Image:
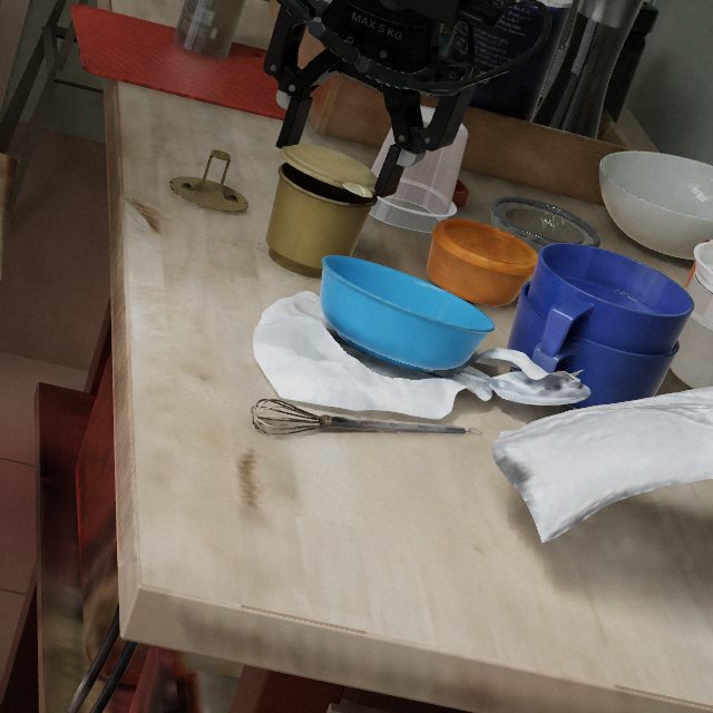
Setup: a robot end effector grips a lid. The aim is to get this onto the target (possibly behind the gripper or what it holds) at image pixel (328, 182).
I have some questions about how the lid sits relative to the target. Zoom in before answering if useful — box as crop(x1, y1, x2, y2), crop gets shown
crop(260, 100, 430, 270)
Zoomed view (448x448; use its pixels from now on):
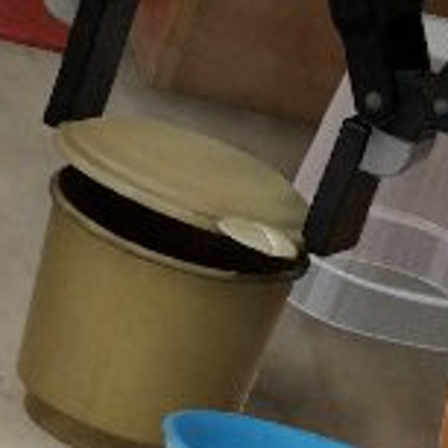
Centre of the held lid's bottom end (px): [188, 189]
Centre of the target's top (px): [180, 217]
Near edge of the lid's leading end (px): [179, 220]
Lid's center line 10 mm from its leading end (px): [202, 154]
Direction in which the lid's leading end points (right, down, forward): [-0.35, 0.89, 0.28]
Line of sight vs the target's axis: 73 deg
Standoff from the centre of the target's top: 5.7 mm
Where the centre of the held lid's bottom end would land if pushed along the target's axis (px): [181, 210]
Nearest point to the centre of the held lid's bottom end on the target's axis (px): [187, 197]
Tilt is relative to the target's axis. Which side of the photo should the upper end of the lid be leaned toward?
The left.
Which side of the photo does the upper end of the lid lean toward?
The right.
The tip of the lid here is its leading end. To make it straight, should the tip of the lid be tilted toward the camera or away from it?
The tip should be tilted 5° away from the camera.
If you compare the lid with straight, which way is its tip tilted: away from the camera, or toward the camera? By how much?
Toward the camera, 5 degrees
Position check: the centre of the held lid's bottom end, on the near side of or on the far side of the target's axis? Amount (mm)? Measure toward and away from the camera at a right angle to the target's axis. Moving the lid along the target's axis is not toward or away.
Hard to tell from this view: somewhere between 2.0 mm to the near side and 9.0 mm to the far side. A closer look or another angle would help.
